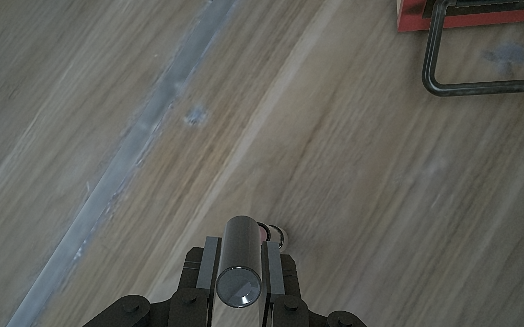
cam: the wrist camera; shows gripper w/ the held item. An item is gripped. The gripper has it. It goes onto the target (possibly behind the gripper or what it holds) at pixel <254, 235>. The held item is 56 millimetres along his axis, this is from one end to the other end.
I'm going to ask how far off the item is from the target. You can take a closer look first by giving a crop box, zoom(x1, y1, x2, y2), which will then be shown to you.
zoom(180, 160, 280, 260)
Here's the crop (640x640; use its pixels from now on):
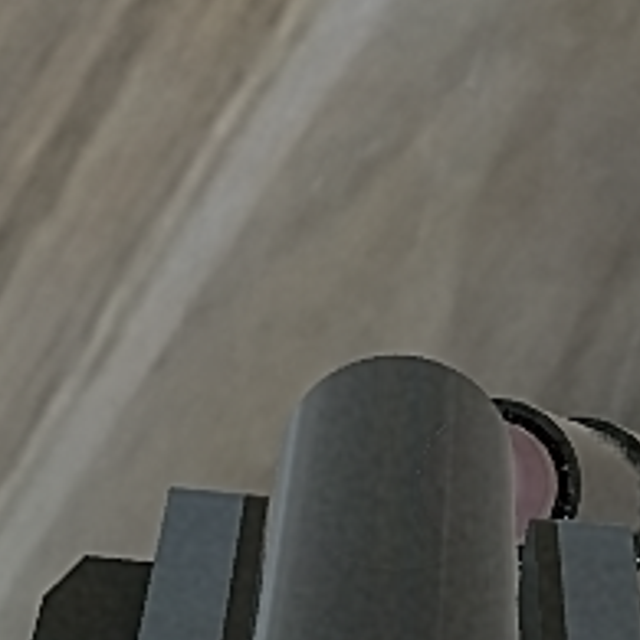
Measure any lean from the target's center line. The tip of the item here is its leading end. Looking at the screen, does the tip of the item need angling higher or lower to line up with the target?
Lower
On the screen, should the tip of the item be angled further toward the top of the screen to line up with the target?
No
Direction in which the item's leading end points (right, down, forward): [-0.02, -0.23, 0.97]
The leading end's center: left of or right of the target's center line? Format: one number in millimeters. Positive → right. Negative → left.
-0.3
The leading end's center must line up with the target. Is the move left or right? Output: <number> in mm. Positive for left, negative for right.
-0.3
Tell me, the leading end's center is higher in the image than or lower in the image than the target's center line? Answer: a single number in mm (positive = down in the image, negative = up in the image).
0.1
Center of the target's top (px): (476, 481)
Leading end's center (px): (396, 464)
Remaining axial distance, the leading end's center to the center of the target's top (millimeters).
Can't tell exactly when looking along the axis: probably 11 to 38 mm. A side view would settle it.
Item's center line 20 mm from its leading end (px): (391, 569)
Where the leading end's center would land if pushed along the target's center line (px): (473, 482)
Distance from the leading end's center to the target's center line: 0.3 mm
